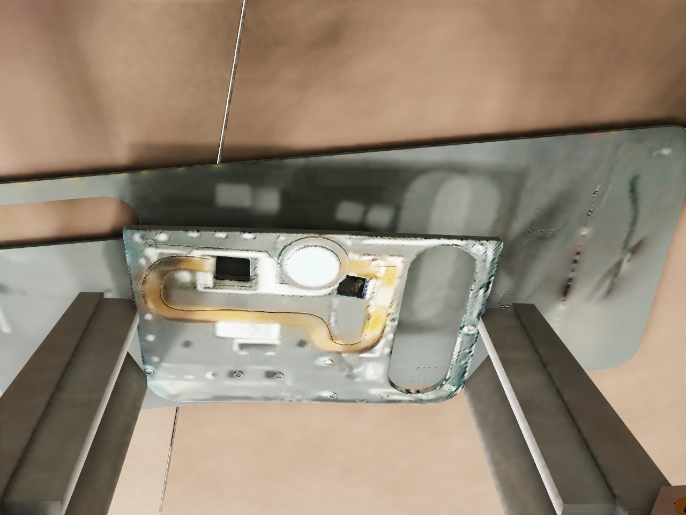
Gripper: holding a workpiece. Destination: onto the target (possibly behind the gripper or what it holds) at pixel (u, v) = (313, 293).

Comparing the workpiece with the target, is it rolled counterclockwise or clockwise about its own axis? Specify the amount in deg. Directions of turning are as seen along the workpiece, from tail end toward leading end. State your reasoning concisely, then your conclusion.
Across its leading end, its midline runs from (137, 318) to (479, 325)
Matched to the target, that would run from (141, 335) to (482, 309)
So it's rolled about 8° clockwise
So: clockwise, 8°

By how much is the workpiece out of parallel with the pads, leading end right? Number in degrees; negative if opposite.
0

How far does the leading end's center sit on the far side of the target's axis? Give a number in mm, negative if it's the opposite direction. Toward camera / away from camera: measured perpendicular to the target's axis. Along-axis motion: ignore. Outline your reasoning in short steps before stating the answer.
Leading end at (311, 322), target at (313, 293)
Gap along the axis ≈ 12.9 mm
Pushed straight on, it lands at (309, 278)
Its miss has a component of 14.8 px closer to the camera
Scale that way ≈ 3.36 px/mm
Offset = 14.8 / 3.36 = 4.4 mm
So: -4.4

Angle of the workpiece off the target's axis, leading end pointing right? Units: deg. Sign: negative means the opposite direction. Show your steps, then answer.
Leading end at (311, 322)
10 mm back along its center line: (311, 359)
If it were straight, that would be at (312, 360)
The difference has a component of 0.9 px left
At about 5.24 px/mm, that's 0.9 / 5.24 = 0.2 mm
Its tail end leans asin(0.2 / 10) = 1° that way, so its leading end points right
So: +1

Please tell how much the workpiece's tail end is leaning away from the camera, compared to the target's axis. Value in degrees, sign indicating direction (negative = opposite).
-1

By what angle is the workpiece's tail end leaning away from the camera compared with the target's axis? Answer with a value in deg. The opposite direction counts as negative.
-1
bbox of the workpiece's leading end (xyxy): [122, 223, 503, 399]
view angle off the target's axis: 44°
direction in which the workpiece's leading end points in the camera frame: [-0.04, -0.64, 0.77]
